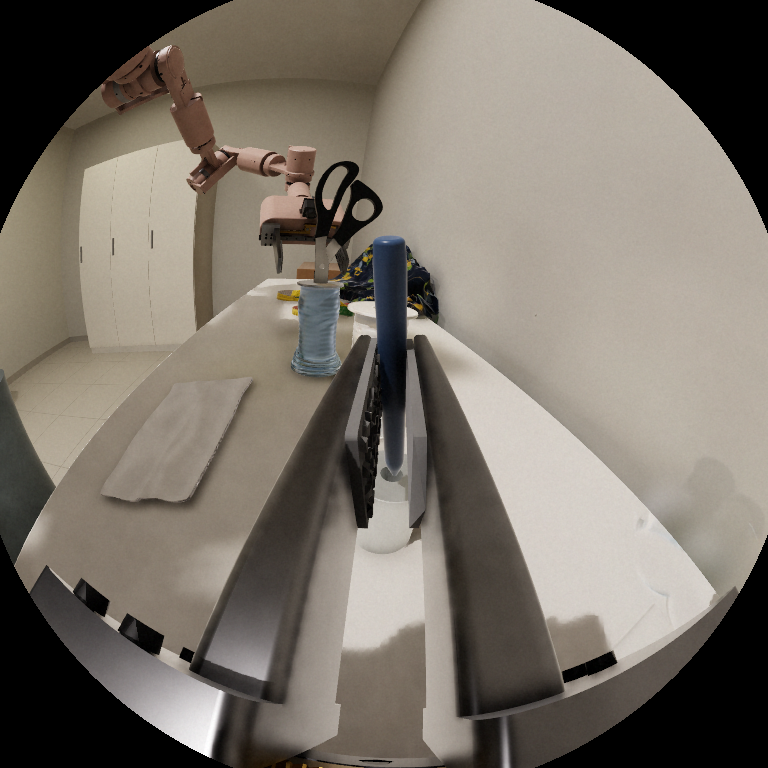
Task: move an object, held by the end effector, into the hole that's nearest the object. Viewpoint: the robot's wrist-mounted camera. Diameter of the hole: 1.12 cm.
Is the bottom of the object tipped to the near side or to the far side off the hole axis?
Far side
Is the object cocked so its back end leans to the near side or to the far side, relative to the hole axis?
Near side
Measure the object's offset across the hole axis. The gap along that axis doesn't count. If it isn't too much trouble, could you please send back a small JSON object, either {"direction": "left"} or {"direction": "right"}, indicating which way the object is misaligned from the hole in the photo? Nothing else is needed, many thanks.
{"direction": "right"}
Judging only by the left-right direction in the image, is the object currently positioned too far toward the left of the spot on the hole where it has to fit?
No
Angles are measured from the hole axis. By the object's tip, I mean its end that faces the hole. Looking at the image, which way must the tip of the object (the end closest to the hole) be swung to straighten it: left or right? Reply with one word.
left
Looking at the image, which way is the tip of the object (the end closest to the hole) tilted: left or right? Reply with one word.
right
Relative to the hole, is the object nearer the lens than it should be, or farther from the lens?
Nearer
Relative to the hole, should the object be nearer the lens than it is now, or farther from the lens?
Farther
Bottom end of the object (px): (394,475)
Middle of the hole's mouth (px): (391,473)
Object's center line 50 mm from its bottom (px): (393,396)
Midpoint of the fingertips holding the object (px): (393,373)
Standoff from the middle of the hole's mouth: 7.3 mm
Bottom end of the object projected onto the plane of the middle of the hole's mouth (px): (392,486)
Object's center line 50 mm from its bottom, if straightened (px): (414,375)
